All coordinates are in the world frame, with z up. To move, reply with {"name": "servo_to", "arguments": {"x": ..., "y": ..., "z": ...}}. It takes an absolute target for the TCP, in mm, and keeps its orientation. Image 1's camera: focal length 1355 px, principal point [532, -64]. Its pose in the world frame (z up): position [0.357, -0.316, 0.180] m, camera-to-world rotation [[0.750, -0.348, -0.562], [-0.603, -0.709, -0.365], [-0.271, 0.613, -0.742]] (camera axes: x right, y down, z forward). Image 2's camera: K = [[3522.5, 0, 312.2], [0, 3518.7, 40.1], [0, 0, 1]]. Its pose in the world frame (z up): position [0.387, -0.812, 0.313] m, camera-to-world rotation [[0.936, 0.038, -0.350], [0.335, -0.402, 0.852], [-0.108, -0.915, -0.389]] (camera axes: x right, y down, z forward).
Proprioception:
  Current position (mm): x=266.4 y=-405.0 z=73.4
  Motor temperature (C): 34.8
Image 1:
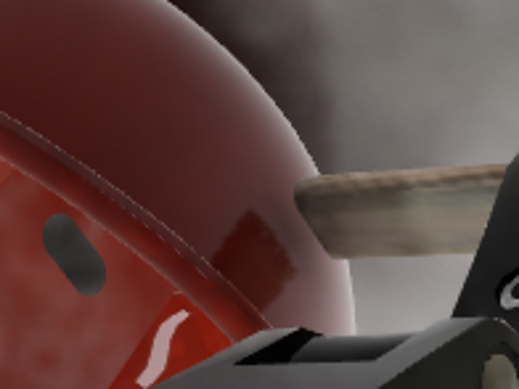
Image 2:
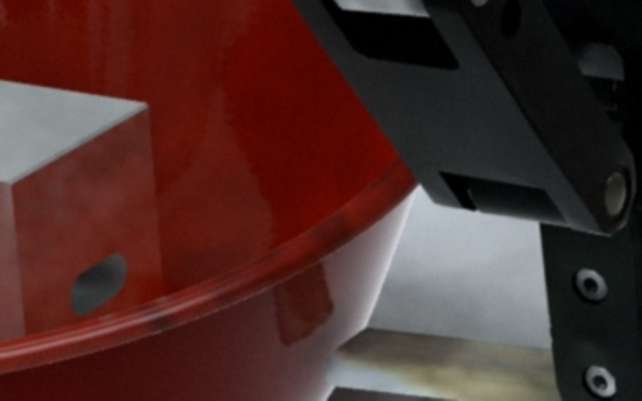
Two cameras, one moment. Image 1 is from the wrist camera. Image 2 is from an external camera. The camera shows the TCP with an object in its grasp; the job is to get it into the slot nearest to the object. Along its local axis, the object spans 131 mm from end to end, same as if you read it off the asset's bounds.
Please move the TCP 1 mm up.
{"name": "servo_to", "arguments": {"x": 266.4, "y": -405.0, "z": 74.4}}

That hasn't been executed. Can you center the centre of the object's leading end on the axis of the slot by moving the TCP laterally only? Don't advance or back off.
{"name": "servo_to", "arguments": {"x": 266.8, "y": -403.3, "z": 76.4}}
